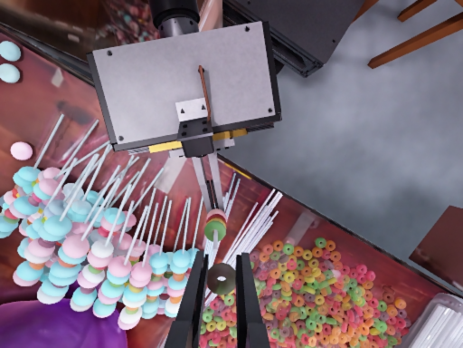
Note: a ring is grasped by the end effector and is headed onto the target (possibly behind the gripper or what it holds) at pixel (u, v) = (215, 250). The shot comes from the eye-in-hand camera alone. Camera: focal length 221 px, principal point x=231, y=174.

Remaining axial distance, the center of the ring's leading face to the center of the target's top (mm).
22.6 mm

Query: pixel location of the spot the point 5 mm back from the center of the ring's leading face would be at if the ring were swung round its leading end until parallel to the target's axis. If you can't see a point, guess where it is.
x=222, y=279

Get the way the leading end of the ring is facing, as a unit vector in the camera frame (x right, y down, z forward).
[-0.01, -0.18, 0.98]

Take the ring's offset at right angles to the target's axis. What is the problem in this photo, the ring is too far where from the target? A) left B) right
B

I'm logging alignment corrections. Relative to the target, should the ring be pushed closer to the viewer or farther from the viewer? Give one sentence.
It should be pushed closer to the viewer.

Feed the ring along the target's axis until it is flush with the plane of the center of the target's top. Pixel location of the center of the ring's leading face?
x=221, y=254

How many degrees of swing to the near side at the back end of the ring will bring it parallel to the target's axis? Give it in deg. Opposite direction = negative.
1.2

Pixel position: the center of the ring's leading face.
x=221, y=274
